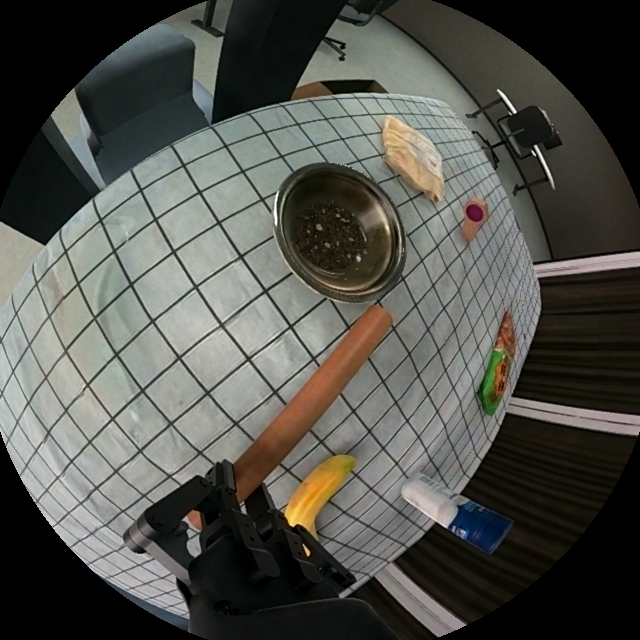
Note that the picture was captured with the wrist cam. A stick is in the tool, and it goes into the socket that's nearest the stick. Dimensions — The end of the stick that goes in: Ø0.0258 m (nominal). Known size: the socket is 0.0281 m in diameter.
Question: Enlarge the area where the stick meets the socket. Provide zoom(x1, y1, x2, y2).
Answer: zoom(270, 190, 530, 450)
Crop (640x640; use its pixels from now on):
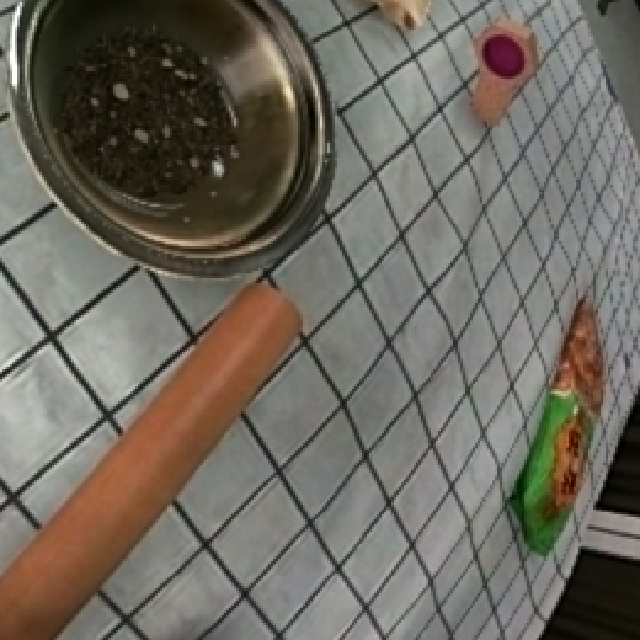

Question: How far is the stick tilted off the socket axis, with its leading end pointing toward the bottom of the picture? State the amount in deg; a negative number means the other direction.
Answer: -1

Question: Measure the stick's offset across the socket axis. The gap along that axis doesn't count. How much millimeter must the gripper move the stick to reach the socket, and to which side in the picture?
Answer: 7.4 mm to the right

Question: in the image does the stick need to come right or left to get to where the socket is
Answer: right
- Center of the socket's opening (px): [503, 57]
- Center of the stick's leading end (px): [272, 308]
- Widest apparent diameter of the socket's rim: 45 px
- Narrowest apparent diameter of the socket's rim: 36 px
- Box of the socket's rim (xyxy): [483, 36, 523, 77]
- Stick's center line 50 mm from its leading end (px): [189, 415]
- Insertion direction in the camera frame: [0.70, -0.64, 0.32]
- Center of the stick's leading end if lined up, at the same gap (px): [289, 320]
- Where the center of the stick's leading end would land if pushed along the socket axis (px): [493, 51]
